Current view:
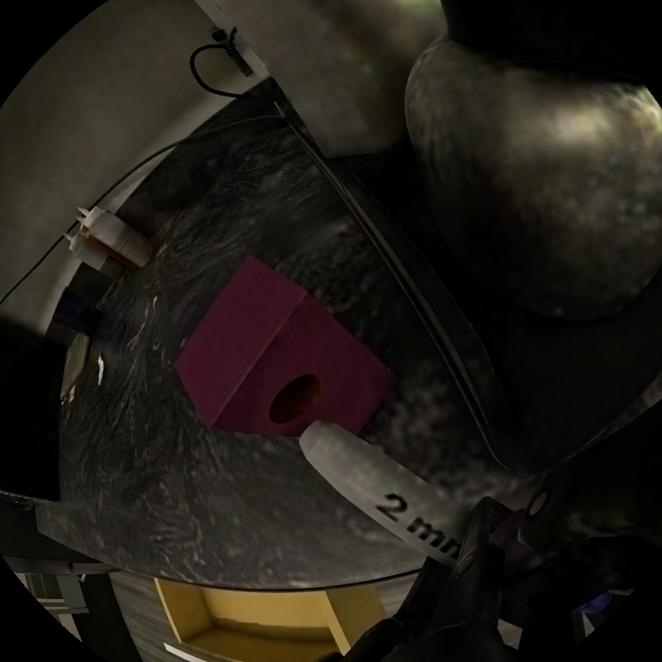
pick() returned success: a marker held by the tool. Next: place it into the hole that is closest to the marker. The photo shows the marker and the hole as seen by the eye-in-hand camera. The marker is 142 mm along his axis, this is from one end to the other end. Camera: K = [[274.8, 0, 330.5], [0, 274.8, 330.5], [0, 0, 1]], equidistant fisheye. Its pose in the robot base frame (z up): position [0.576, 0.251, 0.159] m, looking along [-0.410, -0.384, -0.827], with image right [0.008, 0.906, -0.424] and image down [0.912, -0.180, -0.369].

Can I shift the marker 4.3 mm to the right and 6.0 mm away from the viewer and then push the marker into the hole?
Not yet. That move goes the wrong way. Swing the marker's tail end 6° to the left and 7° toward the viewer, pivoting on its leading end. Move the marker 4.3 mm to the right and 6.0 mm toward the viewer. Then guide it straight in.

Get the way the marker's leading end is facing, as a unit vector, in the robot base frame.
[-0.62, -0.77, 0.15]

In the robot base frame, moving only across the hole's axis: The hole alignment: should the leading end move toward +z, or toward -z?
+z

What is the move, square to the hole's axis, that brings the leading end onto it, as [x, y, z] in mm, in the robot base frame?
[-4.3, 4.0, 4.5]

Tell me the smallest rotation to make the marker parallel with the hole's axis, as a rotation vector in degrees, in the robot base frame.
[6, -6, -4]

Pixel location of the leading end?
[308, 431]

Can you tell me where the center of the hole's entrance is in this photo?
[295, 400]

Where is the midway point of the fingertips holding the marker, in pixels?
[480, 542]

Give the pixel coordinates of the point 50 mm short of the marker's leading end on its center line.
[431, 519]

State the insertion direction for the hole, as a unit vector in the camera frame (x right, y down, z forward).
[-0.67, -0.48, 0.56]

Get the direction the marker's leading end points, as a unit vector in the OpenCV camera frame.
[-0.77, -0.48, 0.42]

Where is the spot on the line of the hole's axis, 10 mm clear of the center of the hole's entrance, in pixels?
[314, 419]
